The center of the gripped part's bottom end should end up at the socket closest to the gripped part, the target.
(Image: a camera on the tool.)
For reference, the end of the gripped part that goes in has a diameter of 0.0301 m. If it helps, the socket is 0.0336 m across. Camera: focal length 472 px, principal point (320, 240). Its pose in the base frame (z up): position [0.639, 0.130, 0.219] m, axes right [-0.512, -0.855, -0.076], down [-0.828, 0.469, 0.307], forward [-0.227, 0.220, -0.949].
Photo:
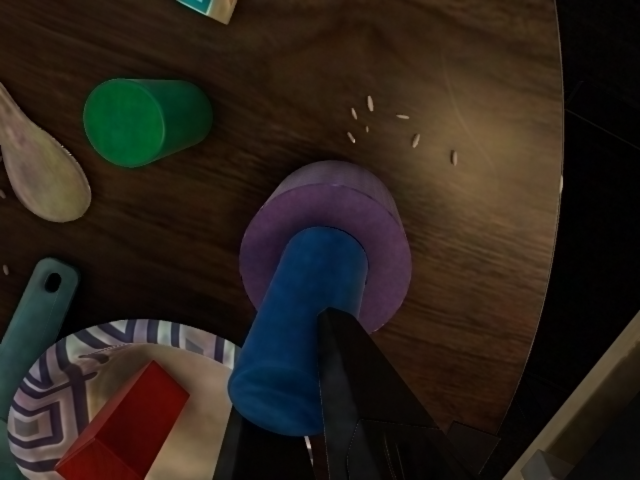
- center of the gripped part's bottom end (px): (326, 260)
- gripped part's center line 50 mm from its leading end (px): (293, 371)
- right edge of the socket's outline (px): (368, 277)
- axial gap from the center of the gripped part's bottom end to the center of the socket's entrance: 6.7 mm
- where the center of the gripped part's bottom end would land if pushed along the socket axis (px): (327, 254)
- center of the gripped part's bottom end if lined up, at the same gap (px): (322, 275)
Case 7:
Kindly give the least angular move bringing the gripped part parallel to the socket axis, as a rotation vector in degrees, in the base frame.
[15, 11, 0]
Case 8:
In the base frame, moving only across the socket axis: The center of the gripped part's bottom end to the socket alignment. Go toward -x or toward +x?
-x
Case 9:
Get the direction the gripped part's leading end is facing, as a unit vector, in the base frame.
[0.19, -0.25, -0.95]
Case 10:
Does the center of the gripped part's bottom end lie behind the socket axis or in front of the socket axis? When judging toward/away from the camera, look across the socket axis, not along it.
in front
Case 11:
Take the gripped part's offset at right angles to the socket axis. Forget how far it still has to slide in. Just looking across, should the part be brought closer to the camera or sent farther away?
farther away
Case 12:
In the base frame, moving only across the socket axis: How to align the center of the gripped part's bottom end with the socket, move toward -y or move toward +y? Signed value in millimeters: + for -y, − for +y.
-4.1
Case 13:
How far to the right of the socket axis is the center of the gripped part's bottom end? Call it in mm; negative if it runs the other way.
0.2
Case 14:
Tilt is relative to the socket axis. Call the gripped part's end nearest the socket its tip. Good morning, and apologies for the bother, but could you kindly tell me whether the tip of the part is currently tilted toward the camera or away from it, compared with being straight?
Toward
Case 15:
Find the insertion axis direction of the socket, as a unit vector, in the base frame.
[0.00, 0.00, -1.00]
